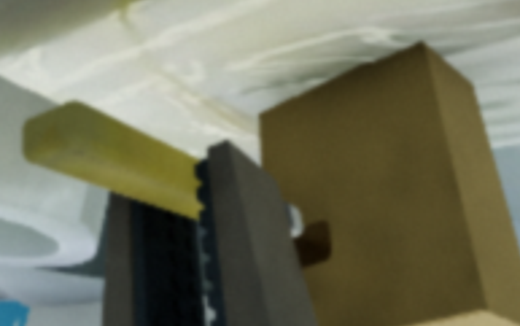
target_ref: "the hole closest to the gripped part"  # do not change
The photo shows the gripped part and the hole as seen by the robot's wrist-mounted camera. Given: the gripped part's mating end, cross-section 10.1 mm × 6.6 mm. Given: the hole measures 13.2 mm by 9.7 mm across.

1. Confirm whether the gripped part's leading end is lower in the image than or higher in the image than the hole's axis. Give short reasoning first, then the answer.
Leading end at (284, 226), hole at (308, 245)
Gap along the axis ≈ 10.4 mm
Pushed straight in, it lands at (312, 238)
Its miss has a component of 7.8 px toward the top of the picture
Scale that way ≈ 4.36 px/mm
Offset = 7.8 / 4.36 = 1.8 mm
Final answer: higher
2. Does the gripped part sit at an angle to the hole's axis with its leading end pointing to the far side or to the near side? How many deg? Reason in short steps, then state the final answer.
If it were straight, the gripped part would be seen about 44° from end-on
It's seen about 24° from end-on
Its back end leans 44 - 24 = 20° to the near side, so its leading end points to the far side
Final answer: 20 deg to the far side
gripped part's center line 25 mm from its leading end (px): (236, 206)
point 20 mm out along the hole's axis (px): (252, 222)
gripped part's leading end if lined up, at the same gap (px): (280, 233)
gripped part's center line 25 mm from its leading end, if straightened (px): (208, 194)
